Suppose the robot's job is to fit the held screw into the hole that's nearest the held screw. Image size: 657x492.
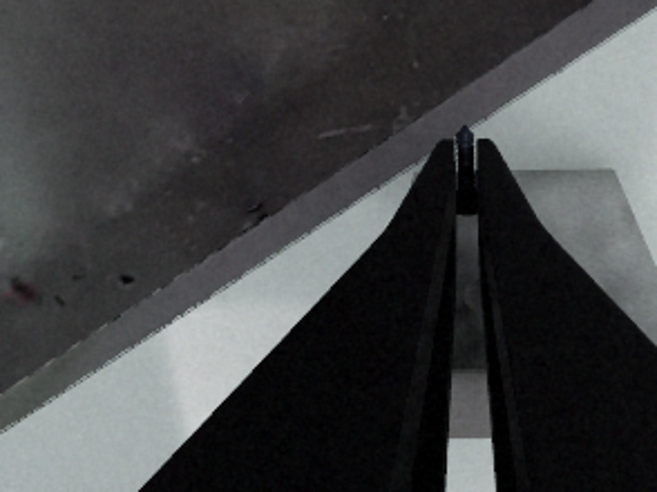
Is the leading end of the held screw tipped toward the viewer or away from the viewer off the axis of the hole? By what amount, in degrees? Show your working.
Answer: Leading end at (467, 202)
10 mm back along its center line: (465, 162)
If it were straight, that would be at (466, 159)
The difference has a component of 2.3 px toward the viewer
At about 3.05 px/mm, that's 2.3 / 3.05 = 0.8 mm
Its back end leans asin(0.8 / 10) = 5° that way, so its leading end points away from the viewer
Final answer: away, 5°
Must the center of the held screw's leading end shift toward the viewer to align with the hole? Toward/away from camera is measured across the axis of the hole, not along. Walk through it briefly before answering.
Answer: Leading end at (467, 202), hole at (483, 294)
Gap along the axis ≈ 19.7 mm
Pushed straight in, it lands at (468, 280)
Its miss has a component of 14.4 px away from the viewer
Scale that way ≈ 3.95 px/mm
Offset = 14.4 / 3.95 = 3.6 mm
Final answer: yes
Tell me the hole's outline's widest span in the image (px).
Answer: 40 px
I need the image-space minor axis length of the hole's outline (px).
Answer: 33 px
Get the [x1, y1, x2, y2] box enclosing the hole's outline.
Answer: [463, 279, 503, 311]
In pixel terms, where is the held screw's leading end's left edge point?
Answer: (449, 203)
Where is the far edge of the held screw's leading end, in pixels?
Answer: (467, 190)
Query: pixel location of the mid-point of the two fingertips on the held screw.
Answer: (466, 163)
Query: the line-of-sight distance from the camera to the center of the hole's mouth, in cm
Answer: 12.6 cm
